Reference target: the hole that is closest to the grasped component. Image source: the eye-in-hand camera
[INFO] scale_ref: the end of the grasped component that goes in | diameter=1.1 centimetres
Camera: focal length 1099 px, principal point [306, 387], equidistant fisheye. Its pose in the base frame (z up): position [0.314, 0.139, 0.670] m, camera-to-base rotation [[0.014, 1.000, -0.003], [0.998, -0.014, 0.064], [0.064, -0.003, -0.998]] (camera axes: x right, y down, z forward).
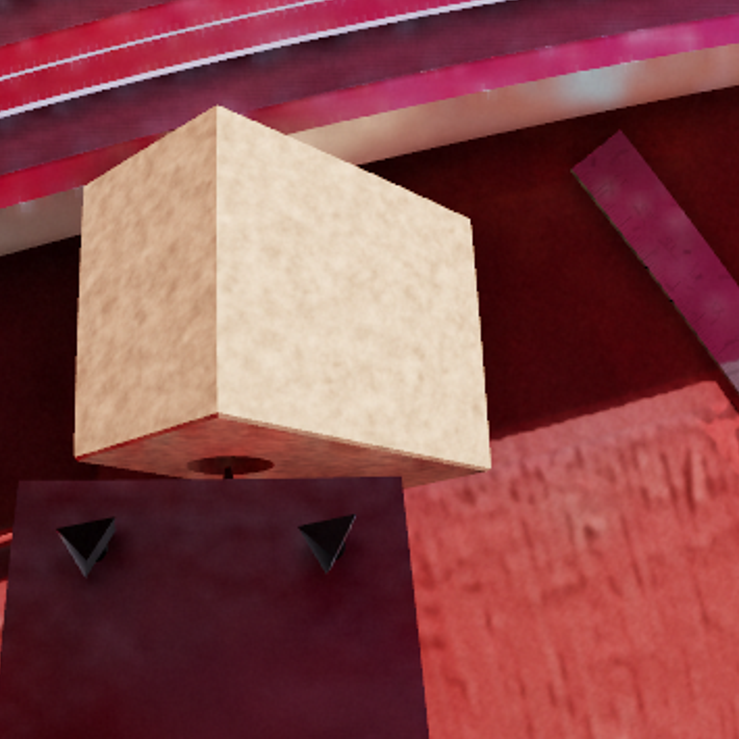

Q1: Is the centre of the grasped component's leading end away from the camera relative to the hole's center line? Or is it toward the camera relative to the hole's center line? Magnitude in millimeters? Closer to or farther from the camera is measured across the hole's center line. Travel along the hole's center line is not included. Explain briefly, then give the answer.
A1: Leading end at [228, 465], hole at [229, 465]
Gap along the axis ≈ 1.2 mm
Pushed straight in, it lands at [228, 458]
Its miss has a component of 7.6 px toward the camera
Scale that way ≈ 1.27 px/mm
Offset = 7.6 / 1.27 = 6.0 mm
So: toward, 6.0 mm
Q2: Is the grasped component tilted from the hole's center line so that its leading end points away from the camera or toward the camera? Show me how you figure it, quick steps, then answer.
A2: Leading end at [228, 465]
10 mm back along its center line: [228, 522]
If it were straight, that would be at [229, 525]
The difference has a component of 2.0 px toward the camera
At about 0.98 px/mm, that's 2.0 / 0.98 = 2.0 mm
Its tail end leans asin(2.0 / 10) = 12° that way, so its leading end points away from the camera
So: away
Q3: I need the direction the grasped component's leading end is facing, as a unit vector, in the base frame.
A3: [-0.88, 0.00, -0.47]
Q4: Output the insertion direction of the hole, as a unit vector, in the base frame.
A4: [-0.96, 0.00, -0.28]
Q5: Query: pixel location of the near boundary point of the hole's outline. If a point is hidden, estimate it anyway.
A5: [229, 456]
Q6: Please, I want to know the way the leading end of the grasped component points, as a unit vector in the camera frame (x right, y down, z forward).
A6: [-0.04, -0.88, 0.47]
